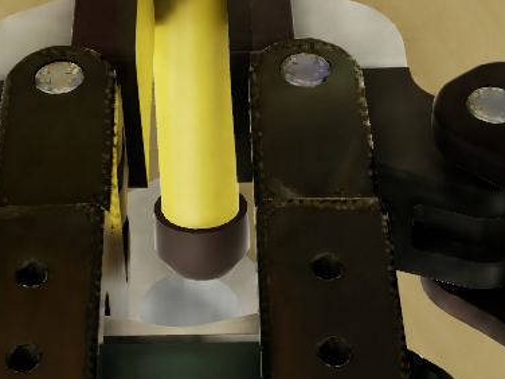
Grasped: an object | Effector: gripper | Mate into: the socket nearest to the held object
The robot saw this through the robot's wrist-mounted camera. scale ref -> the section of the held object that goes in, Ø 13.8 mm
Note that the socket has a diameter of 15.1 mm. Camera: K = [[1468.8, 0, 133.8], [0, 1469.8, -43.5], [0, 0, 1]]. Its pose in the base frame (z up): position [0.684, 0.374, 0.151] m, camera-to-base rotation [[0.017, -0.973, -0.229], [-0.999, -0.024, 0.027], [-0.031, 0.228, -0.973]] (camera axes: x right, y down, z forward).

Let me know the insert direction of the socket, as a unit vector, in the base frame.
[-0.90, 0.00, -0.43]

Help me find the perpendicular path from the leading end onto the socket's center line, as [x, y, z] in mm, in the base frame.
[-0.9, 1.6, 1.9]

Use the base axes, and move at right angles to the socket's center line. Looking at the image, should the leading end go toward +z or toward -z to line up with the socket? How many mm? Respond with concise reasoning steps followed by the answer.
Move to the right ≈ -1.5 mm, along [-0.01, -1.00, 0.03]
Move away from the viewer ≈ -2.2 mm, along [0.43, -0.03, -0.90]
z: -1.5 × 0.03 + -2.2 × -0.9 = 1.9 mm
=> +z, 1.9 mm

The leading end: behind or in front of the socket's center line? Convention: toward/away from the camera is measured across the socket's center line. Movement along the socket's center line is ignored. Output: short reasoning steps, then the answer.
Leading end at (203, 260), socket at (190, 312)
Gap along the axis ≈ 9.3 mm
Pushed straight in, it lands at (201, 301)
Its miss has a component of 11.7 px away from the viewer
Scale that way ≈ 5.4 px/mm
Offset = 11.7 / 5.4 = 2.2 mm
=> Behind

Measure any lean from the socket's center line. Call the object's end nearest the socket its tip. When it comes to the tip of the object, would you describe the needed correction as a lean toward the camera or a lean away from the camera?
Away

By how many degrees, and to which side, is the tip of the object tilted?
4° to the right
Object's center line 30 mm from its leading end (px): (194, 77)
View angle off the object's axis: 56°
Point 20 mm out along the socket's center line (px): (194, 222)
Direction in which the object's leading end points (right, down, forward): [0.06, 0.92, 0.38]
